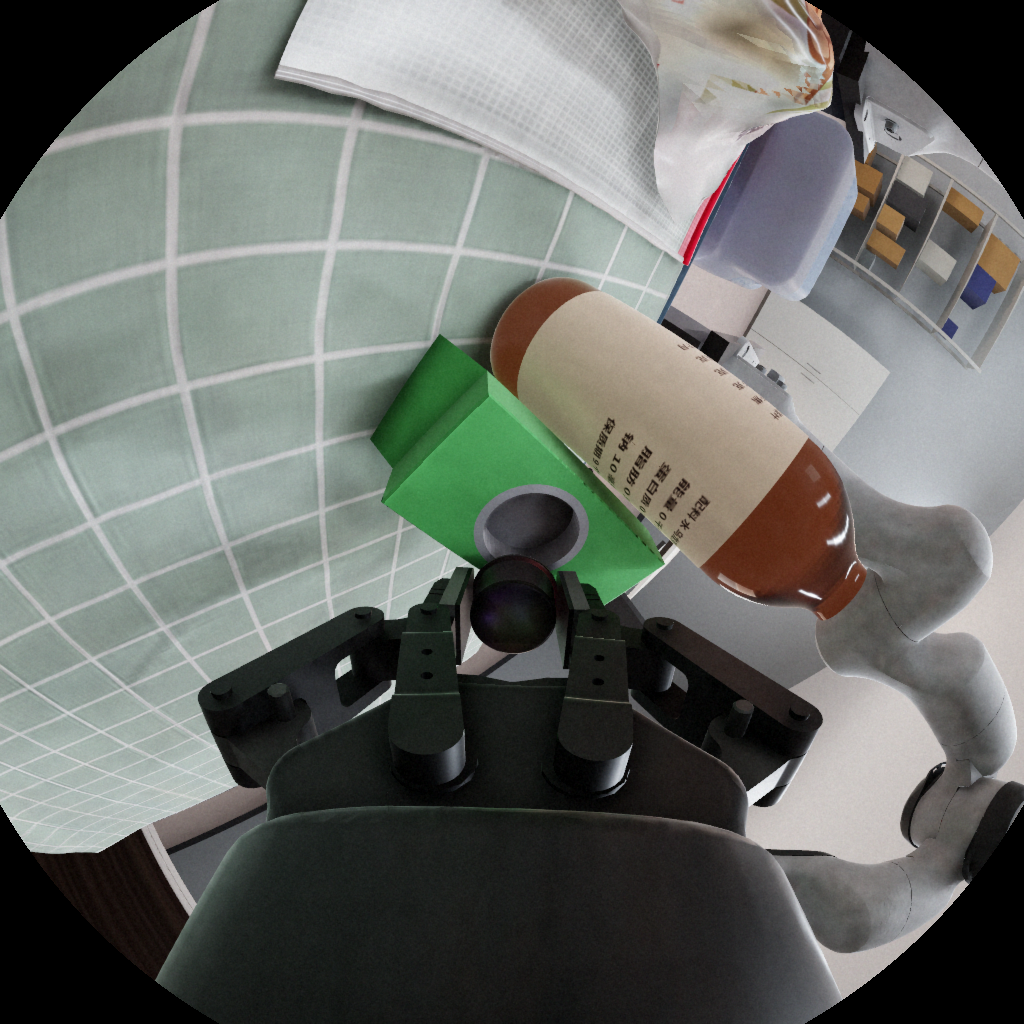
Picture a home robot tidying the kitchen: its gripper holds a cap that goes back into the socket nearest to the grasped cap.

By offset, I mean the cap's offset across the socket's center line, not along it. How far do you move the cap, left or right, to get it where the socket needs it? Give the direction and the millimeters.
9.2 mm right
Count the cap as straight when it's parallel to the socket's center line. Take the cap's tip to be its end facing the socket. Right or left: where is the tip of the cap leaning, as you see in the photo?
right
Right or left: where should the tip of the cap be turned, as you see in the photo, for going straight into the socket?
left
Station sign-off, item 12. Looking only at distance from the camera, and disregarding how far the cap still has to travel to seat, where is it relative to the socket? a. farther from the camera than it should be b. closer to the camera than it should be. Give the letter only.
a
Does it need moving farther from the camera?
No.
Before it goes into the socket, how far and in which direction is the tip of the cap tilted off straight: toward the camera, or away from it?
20° away from the camera
